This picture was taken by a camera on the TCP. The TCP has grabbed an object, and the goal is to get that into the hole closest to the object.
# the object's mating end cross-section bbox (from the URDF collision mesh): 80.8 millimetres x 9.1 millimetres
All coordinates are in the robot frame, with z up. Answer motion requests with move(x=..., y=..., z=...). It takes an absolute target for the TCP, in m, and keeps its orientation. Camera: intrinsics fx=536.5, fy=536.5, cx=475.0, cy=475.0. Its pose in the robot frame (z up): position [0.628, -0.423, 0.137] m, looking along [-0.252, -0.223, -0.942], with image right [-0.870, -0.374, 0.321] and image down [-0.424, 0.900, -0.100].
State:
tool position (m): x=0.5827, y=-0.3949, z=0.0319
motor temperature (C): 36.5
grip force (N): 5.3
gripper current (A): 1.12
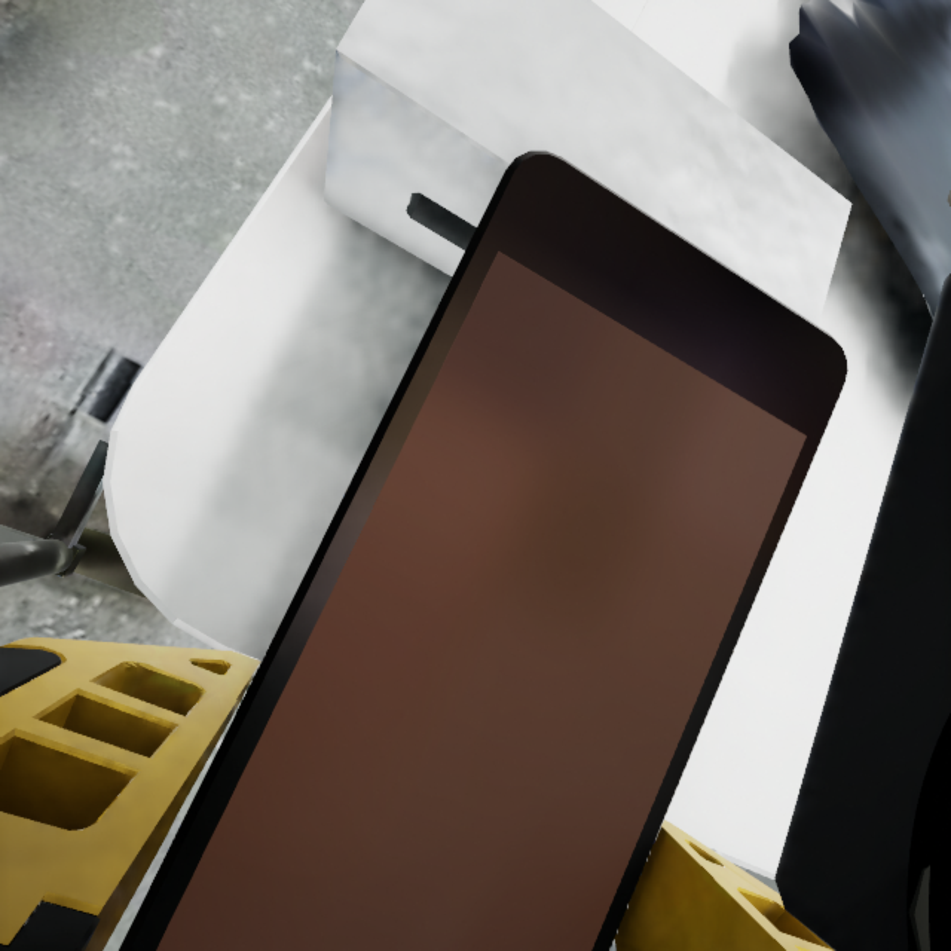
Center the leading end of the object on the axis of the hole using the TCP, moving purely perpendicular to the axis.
move(x=0.5969, y=-0.3949, z=-0.0036)
